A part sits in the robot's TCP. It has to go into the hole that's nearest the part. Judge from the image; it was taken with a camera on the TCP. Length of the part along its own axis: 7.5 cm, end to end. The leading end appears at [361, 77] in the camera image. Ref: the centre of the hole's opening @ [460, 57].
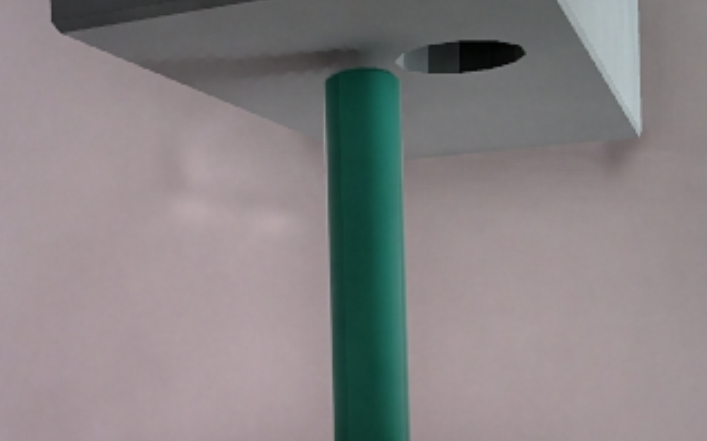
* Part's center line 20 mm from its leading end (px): [369, 384]
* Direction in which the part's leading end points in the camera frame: [-0.03, -1.00, 0.03]
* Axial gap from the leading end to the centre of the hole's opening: 1.5 mm
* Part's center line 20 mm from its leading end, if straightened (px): [371, 384]
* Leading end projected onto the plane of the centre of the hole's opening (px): [360, 54]
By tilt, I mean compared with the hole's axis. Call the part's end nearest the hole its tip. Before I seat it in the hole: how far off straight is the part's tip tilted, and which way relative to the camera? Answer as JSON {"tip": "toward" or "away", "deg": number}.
{"tip": "away", "deg": 4}
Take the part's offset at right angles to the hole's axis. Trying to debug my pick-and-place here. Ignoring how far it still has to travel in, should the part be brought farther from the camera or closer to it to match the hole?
Farther
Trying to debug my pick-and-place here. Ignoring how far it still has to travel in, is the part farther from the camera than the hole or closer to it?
Closer
